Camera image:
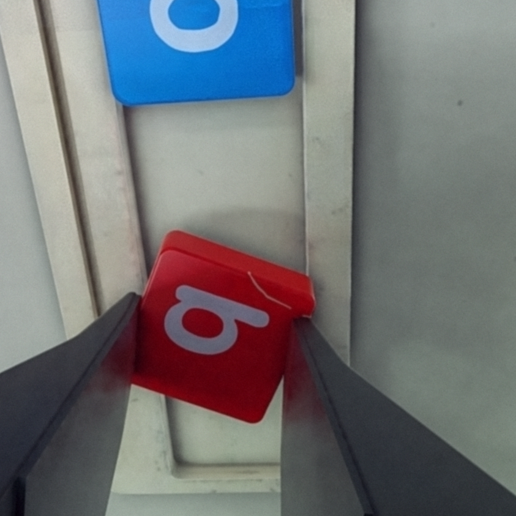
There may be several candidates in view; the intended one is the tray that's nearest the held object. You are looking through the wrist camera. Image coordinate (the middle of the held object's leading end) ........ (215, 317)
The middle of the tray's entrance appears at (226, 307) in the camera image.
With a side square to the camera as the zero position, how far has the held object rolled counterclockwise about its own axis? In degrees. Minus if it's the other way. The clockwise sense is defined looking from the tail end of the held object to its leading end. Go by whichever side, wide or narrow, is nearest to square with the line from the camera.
-14.7

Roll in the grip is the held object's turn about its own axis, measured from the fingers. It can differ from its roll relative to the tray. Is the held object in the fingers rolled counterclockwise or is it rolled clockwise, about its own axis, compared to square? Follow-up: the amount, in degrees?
clockwise, 14.8°

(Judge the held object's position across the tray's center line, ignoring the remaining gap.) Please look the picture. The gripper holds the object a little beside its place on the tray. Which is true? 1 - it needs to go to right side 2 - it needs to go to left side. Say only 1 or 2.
1

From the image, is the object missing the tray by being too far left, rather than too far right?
Yes

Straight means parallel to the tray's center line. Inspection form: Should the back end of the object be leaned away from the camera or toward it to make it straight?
The back end should be leaned 7.9° away from the camera.

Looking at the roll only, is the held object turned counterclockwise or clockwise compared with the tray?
clockwise

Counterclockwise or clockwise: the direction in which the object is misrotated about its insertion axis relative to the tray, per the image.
clockwise

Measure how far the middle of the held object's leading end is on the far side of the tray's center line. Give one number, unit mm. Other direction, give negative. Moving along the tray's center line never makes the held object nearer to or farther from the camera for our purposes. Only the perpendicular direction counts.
0

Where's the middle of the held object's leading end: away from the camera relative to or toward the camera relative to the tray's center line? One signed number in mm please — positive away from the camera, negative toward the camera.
0

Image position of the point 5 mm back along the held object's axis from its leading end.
(214, 329)

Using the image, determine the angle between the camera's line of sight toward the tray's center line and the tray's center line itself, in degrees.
36.2°

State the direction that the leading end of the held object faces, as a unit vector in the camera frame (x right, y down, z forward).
[0.04, -0.37, 0.93]

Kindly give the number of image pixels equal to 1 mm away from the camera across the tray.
3.9

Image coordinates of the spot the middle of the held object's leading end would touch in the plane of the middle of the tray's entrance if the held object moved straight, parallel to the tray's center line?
(216, 307)

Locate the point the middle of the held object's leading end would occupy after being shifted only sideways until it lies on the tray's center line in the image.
(226, 316)
